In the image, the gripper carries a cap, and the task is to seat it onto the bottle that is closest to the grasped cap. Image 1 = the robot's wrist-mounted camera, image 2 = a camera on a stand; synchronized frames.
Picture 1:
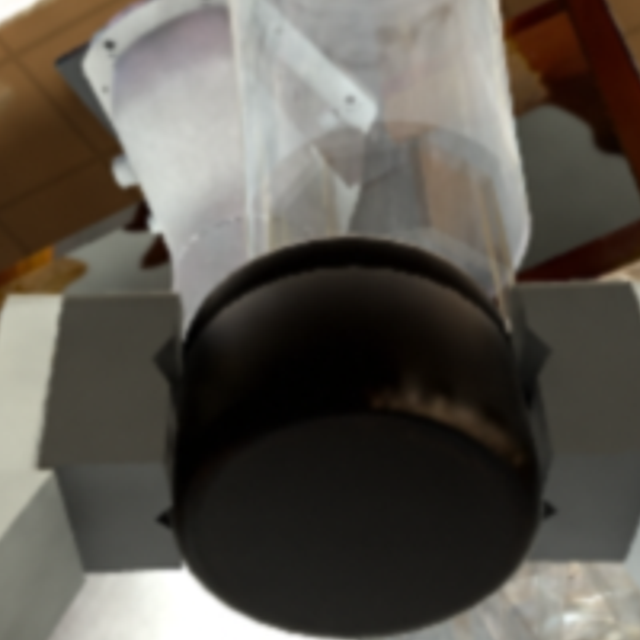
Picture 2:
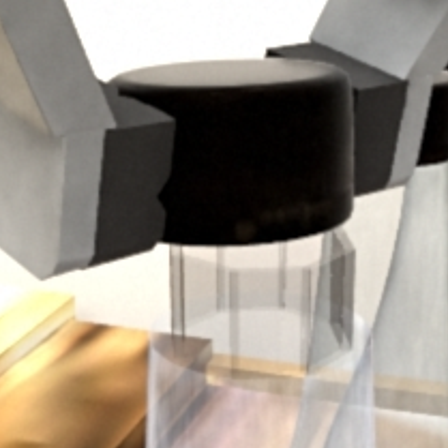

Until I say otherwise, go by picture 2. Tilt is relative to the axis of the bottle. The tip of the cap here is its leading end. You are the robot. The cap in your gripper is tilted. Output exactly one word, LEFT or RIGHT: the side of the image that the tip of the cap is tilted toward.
RIGHT

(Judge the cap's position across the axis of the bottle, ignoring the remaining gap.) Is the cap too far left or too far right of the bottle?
left

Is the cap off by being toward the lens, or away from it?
Toward the lens, 3.5 mm.

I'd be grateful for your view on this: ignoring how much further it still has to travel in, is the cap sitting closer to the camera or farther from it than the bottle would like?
closer

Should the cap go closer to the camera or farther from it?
Farther

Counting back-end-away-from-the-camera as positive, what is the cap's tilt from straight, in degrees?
3 degrees

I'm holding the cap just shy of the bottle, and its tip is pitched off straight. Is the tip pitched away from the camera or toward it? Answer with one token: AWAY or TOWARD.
TOWARD
